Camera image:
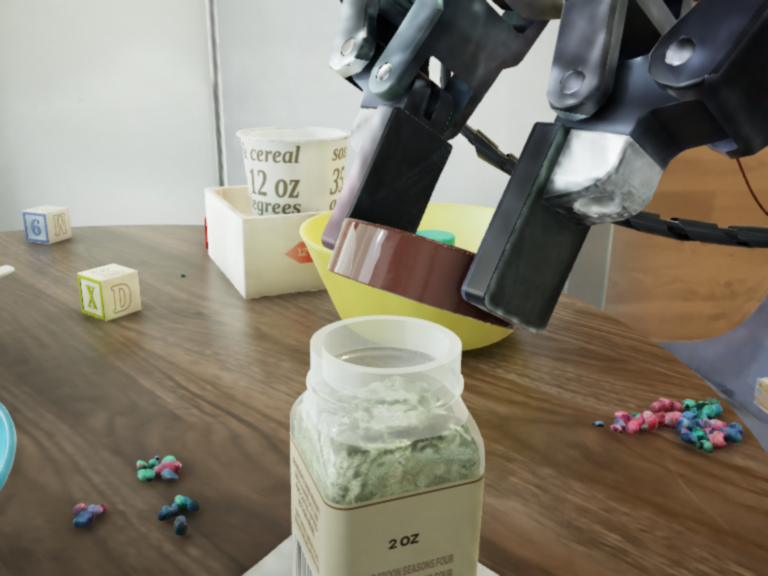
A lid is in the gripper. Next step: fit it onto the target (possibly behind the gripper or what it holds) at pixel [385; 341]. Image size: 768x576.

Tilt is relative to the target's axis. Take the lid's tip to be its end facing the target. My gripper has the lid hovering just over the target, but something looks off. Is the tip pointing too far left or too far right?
Too far left.

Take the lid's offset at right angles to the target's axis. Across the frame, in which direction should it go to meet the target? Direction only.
left

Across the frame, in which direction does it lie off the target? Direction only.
right

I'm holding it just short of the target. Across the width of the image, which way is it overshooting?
To the right.

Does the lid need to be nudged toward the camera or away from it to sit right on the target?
Away from it

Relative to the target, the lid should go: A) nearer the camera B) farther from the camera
B

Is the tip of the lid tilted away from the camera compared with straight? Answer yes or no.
no
